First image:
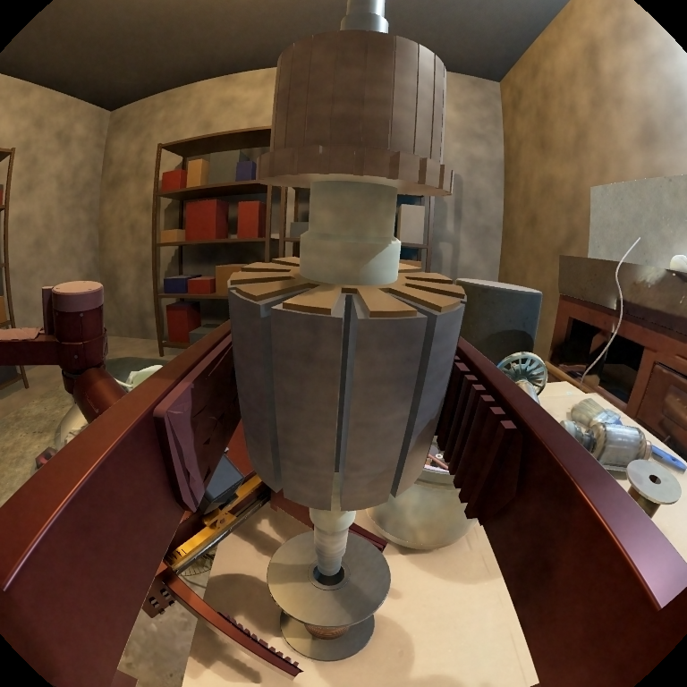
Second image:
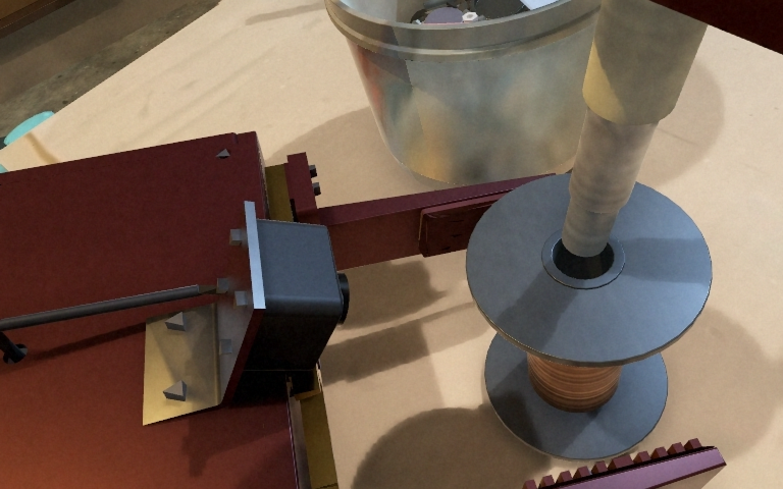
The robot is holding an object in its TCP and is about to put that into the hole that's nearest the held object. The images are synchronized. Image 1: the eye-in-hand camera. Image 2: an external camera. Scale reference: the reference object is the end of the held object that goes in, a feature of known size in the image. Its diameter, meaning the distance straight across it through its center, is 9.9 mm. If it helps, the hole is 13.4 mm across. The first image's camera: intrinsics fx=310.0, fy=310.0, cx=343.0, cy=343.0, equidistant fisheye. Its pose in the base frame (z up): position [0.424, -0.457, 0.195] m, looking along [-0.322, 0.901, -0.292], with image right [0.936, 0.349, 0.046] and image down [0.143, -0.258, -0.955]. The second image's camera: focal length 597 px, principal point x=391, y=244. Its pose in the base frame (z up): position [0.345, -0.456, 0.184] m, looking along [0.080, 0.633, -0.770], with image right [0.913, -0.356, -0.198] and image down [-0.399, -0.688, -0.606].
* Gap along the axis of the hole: 6 mm
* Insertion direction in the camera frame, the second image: [0.20, 0.61, 0.77]
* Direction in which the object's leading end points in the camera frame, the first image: [-0.06, 0.91, 0.42]
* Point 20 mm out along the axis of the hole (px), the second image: x=587, y=198
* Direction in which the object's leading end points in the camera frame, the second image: [0.10, 0.54, 0.83]
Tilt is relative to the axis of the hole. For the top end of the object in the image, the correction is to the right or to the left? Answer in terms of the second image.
left
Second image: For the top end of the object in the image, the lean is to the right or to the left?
right
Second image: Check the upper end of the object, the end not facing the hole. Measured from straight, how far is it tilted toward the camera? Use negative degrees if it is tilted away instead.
4°
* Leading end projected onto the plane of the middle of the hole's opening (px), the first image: x=328, y=572
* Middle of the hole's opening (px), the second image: x=582, y=255
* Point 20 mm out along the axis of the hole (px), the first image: x=329, y=549
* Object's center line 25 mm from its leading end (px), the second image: x=605, y=170
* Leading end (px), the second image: x=583, y=240
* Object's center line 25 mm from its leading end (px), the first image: x=330, y=541
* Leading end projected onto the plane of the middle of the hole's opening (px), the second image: x=582, y=255
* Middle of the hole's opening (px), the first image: x=328, y=572
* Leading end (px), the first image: x=328, y=566
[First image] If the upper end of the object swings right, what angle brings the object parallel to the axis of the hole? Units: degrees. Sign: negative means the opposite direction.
-1
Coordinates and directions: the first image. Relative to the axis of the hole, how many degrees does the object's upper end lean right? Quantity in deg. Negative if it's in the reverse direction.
+1
